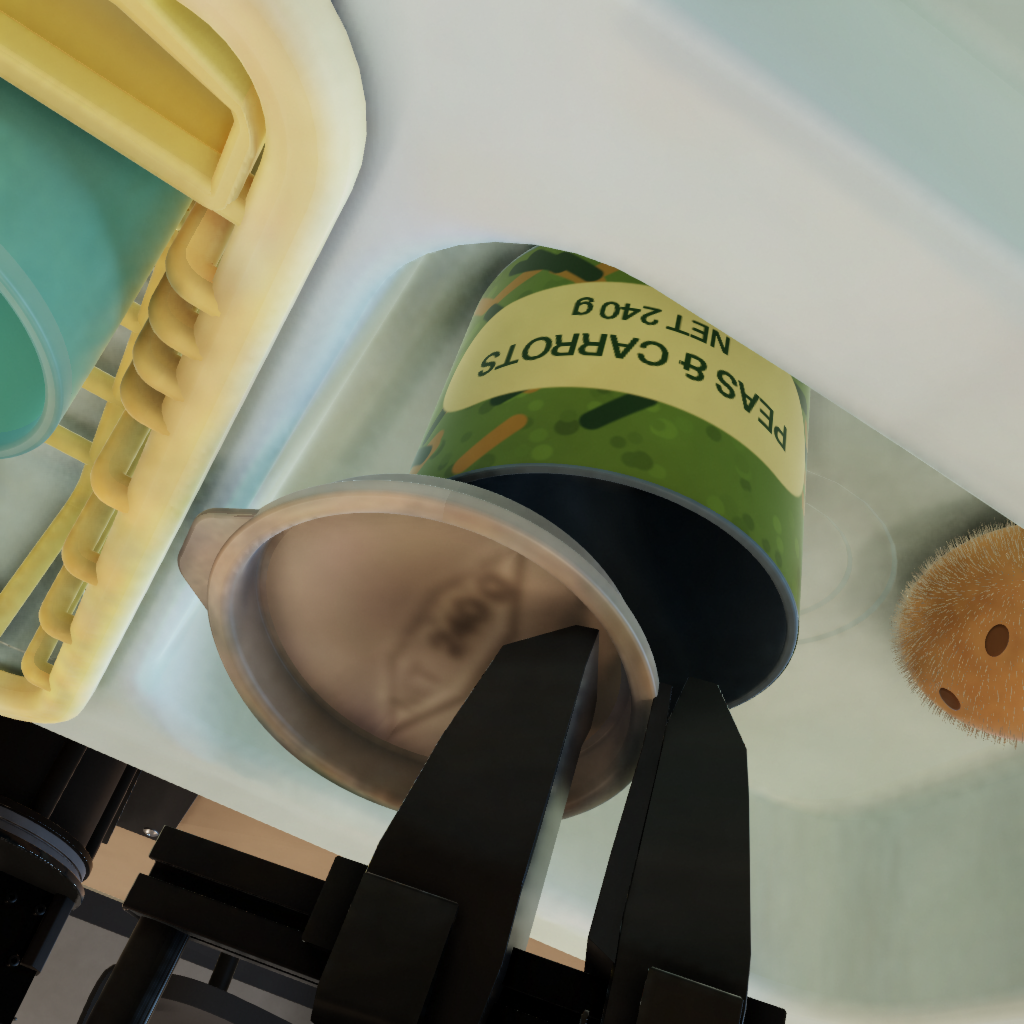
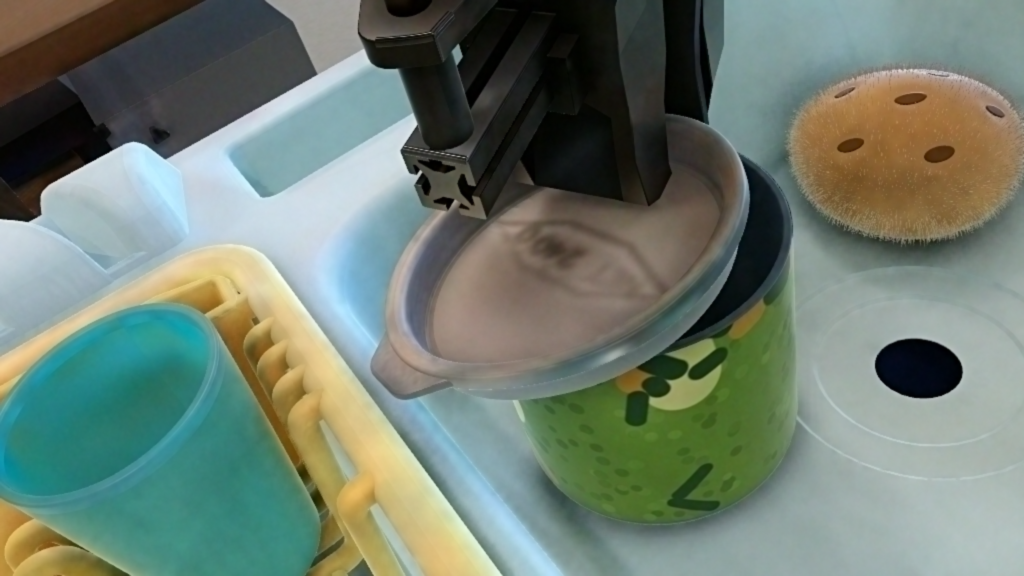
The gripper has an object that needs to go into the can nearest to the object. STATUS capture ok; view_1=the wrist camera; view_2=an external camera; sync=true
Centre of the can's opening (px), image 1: (579, 614)
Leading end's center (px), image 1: (443, 634)
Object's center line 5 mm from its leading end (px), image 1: (433, 658)
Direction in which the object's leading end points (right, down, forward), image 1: [0.23, -0.59, 0.78]
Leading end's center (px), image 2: (572, 270)
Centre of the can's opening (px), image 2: (621, 233)
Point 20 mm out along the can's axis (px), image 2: (603, 151)
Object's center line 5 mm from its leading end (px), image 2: (561, 249)
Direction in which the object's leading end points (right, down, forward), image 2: [0.42, 0.70, 0.58]
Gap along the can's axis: 8 mm
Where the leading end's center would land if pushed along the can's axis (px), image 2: (581, 303)
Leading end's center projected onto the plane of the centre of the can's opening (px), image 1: (457, 589)

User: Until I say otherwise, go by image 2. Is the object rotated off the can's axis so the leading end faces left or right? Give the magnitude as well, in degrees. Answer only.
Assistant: 10° right

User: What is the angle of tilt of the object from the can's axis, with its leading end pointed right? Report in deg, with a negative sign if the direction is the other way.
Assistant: 10

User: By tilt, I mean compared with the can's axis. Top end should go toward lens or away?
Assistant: toward

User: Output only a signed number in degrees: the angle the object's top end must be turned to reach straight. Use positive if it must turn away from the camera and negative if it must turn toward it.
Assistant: -6

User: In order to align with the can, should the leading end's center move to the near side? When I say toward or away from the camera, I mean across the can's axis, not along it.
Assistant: No
